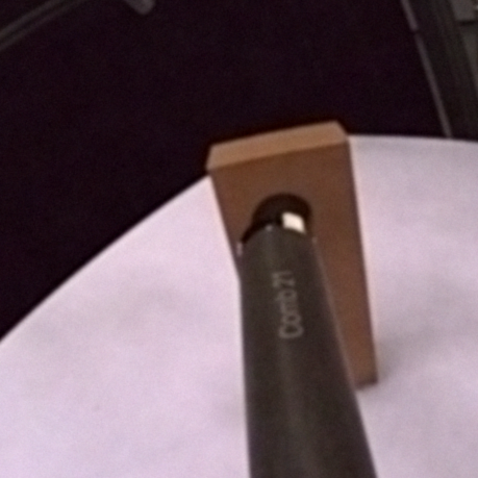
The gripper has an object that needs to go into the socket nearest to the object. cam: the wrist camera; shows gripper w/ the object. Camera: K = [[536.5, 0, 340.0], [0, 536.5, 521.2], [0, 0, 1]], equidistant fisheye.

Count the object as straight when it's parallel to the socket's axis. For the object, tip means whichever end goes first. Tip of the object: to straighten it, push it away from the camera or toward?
Away
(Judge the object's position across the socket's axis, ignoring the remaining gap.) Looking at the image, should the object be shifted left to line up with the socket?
No
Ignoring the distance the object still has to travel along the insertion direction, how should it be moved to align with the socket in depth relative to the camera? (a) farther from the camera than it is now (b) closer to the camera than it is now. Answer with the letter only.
a
